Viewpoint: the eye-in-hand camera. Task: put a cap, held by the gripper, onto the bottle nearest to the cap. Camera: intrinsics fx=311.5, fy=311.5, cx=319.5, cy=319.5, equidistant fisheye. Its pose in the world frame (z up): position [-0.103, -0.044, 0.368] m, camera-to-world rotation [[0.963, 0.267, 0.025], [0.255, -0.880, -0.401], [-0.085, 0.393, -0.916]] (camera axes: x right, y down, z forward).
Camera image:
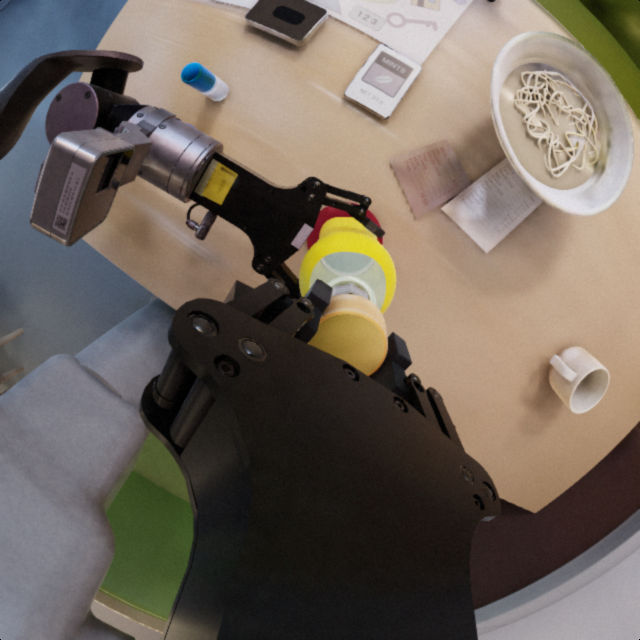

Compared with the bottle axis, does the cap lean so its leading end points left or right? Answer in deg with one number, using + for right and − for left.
1
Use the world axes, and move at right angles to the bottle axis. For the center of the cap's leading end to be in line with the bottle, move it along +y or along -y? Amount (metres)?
-y, 0.006 m
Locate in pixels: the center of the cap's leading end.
[347, 329]
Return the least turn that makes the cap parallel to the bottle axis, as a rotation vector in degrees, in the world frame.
[-1, 0, 0]
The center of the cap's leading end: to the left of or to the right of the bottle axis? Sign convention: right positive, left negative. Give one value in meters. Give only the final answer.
0.000
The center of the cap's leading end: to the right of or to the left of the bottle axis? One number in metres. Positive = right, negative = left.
0.000
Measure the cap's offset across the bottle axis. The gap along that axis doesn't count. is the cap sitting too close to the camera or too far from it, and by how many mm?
too close to the camera, 6 mm
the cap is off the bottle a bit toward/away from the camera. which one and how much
toward, 6 mm
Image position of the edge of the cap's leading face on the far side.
[346, 362]
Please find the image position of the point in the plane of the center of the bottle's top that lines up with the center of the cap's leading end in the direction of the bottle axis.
[347, 302]
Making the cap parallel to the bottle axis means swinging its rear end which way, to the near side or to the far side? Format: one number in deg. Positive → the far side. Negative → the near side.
-1
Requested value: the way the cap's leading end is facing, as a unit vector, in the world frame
[0.01, 0.01, -1.00]
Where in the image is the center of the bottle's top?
[347, 313]
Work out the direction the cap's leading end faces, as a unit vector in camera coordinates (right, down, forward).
[0.09, -0.40, 0.91]
